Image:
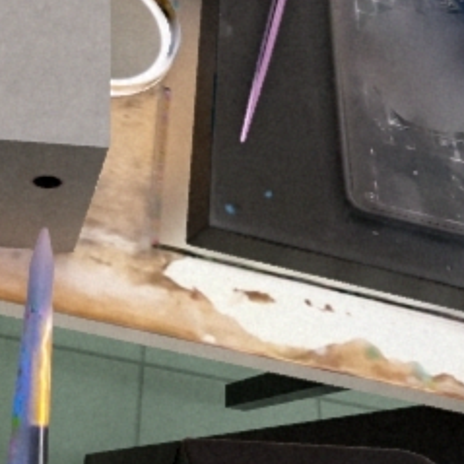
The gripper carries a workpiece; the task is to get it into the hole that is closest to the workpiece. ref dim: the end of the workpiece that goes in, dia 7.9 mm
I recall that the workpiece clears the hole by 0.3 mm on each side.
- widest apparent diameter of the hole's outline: 29 px
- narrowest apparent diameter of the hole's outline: 12 px
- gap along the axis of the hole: 16 mm
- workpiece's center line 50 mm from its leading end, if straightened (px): [34, 426]
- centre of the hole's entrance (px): [47, 182]
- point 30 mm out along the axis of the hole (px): [42, 282]

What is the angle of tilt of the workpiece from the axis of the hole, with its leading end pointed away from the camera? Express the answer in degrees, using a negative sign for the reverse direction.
0

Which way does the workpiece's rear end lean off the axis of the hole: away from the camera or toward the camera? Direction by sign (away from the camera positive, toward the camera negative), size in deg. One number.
0
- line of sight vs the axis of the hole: 65°
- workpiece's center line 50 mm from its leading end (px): [30, 426]
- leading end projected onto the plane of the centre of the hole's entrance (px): [47, 175]

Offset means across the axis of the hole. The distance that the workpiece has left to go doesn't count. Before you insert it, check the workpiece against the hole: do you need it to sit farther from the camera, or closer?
Farther

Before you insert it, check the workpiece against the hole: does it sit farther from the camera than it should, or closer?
Closer
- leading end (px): [44, 229]
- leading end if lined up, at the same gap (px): [44, 235]
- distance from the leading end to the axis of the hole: 5 mm
